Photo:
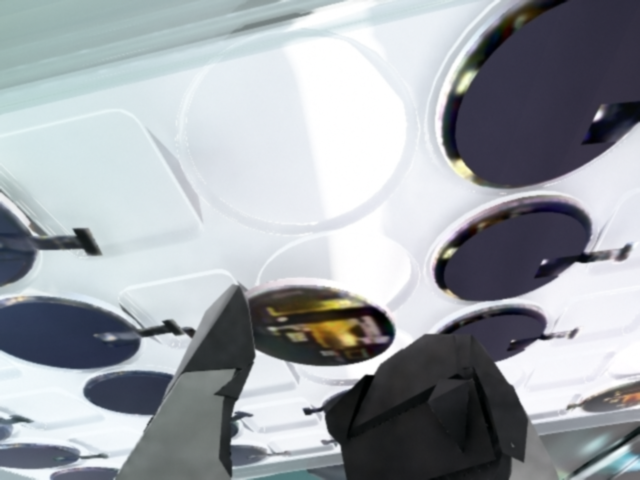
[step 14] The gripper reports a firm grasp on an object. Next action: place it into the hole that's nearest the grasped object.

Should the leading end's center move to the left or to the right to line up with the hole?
Right

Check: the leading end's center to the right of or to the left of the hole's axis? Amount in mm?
Left, 8.0 mm

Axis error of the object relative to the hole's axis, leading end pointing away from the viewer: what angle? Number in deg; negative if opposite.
-1

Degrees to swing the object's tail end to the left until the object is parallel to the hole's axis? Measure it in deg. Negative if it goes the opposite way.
-10

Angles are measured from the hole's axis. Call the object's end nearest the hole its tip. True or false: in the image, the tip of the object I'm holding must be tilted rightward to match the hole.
False

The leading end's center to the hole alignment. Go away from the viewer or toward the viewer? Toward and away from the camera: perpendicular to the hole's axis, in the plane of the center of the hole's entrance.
Away

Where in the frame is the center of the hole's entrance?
(337, 289)

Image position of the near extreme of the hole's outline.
(333, 235)

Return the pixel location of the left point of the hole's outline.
(257, 299)

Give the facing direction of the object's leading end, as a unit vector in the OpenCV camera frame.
[0.08, -0.76, 0.65]

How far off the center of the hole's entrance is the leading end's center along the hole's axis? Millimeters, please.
11.4 mm

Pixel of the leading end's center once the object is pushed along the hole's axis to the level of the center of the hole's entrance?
(310, 290)
